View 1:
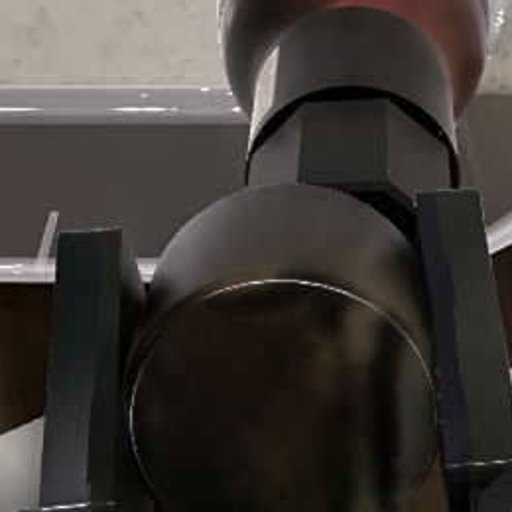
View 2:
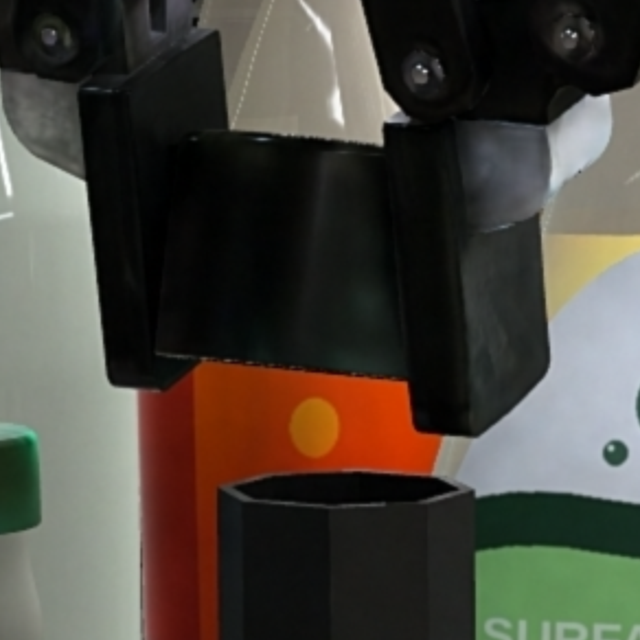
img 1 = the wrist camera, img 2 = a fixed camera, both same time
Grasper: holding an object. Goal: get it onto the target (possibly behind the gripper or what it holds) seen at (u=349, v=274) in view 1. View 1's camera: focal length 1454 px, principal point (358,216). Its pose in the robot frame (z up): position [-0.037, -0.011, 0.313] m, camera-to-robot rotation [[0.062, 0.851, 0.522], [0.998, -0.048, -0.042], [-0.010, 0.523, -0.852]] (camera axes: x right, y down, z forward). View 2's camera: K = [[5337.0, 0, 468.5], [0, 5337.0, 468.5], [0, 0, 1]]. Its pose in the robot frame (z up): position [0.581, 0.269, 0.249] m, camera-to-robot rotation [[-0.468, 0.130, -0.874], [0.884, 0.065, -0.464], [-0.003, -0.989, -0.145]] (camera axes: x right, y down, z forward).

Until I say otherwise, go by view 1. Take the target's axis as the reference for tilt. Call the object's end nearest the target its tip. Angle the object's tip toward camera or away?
toward
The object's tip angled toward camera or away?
away
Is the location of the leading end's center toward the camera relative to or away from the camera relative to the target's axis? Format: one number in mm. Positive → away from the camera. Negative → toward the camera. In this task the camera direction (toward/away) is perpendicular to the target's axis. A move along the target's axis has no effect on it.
-2
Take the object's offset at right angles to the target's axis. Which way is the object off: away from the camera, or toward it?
toward
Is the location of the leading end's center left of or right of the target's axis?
Left
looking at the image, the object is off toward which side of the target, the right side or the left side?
the left side
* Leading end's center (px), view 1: (290,317)
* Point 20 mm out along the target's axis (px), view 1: (347,371)
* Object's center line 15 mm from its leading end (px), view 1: (286,377)
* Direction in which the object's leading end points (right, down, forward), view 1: [-0.02, -0.37, 0.93]
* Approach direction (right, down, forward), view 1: [0.01, -0.52, 0.85]
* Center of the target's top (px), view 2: (346,488)
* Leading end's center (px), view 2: (304,371)
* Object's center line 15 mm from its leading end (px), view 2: (319,239)
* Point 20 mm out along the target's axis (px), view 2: (345,310)
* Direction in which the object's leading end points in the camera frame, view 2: [-0.11, 0.99, 0.01]
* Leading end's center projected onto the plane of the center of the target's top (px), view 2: (305,481)
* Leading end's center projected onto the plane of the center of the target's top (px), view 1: (295,259)
